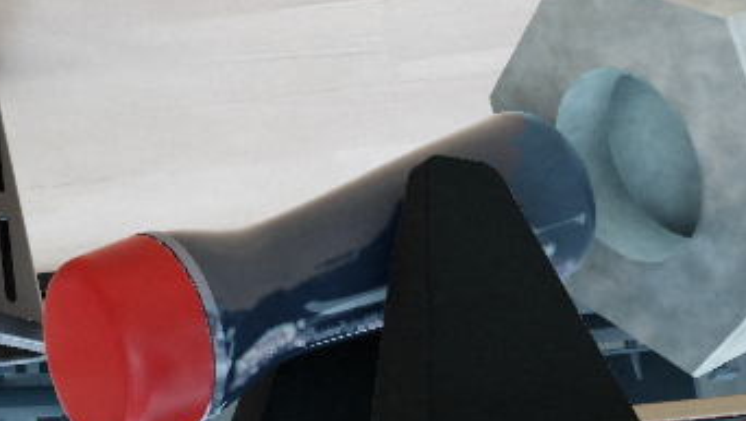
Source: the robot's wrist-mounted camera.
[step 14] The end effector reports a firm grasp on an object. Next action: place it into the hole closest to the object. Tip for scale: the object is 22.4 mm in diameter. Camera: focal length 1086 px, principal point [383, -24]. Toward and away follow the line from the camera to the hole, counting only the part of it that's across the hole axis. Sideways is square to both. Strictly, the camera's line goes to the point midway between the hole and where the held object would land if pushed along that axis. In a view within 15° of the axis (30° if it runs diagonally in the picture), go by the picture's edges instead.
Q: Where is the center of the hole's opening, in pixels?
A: [623, 164]
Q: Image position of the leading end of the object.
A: [527, 195]
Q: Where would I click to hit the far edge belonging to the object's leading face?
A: [470, 215]
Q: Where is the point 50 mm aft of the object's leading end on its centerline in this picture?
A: [203, 314]
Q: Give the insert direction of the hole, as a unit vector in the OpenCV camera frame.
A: [0.82, -0.15, 0.55]
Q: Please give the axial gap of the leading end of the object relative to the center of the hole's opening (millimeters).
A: 9.9 mm
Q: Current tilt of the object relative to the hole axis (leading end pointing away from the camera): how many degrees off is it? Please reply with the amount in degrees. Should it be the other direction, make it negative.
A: +10
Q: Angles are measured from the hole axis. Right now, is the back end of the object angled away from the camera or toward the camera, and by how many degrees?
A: Toward the camera, 10 degrees
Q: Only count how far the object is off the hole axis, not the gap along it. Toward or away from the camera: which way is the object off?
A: Away from the camera
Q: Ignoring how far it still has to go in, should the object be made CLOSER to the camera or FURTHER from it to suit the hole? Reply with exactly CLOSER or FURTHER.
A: CLOSER
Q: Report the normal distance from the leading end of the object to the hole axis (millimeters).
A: 8.2 mm
